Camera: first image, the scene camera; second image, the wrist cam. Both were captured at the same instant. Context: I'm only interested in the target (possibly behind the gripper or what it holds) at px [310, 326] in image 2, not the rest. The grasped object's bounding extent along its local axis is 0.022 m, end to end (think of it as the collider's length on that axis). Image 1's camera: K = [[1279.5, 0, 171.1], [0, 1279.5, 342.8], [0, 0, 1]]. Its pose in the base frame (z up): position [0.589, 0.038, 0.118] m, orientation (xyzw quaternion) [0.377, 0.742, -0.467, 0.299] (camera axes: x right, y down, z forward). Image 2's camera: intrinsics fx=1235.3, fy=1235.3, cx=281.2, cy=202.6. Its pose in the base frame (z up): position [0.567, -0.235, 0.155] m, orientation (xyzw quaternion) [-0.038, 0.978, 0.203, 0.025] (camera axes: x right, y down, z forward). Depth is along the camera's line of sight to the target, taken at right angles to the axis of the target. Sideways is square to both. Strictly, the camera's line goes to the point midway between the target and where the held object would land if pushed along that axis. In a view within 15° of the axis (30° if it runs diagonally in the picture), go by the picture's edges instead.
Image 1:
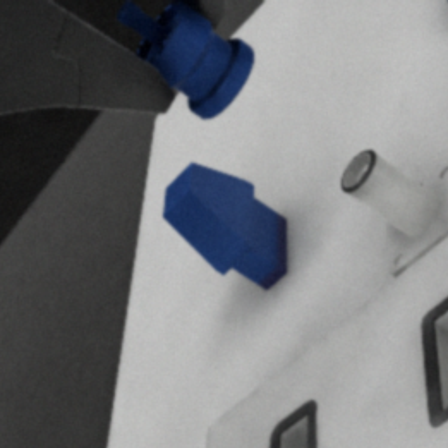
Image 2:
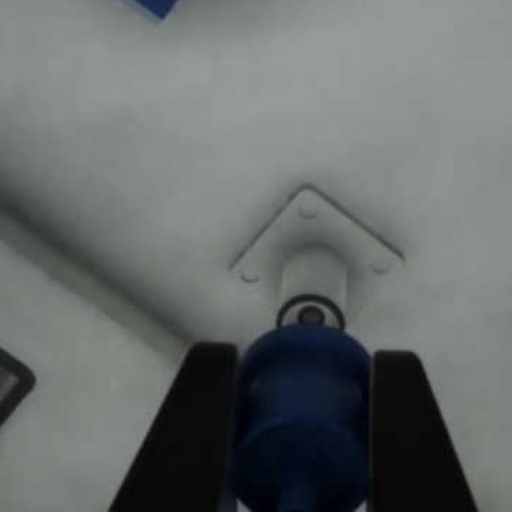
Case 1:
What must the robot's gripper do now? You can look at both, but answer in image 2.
Shift the grasped object 8 mm to the far side. Then push it straight on.
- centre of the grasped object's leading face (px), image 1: (228, 84)
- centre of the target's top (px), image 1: (356, 170)
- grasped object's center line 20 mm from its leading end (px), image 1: (133, 16)
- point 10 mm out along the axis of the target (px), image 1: (312, 138)
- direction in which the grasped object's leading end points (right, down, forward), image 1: [0.79, 0.47, 0.40]
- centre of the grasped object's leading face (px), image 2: (307, 382)
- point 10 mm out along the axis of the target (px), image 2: (306, 369)
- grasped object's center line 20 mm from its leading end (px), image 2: (298, 507)
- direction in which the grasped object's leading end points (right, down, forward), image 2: [0.06, -0.41, 0.91]
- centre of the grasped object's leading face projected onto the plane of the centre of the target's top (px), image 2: (316, 271)
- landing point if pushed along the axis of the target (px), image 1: (339, 162)

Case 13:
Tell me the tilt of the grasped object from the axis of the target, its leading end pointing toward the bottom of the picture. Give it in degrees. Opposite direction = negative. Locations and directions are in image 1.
+0.5

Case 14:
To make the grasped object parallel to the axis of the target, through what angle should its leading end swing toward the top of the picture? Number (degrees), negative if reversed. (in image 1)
+0.5

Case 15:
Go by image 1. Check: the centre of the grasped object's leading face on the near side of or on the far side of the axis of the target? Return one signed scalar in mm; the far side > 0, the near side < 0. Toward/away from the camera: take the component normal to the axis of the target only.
+8

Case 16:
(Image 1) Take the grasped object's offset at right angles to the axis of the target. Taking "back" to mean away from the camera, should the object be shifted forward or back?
forward
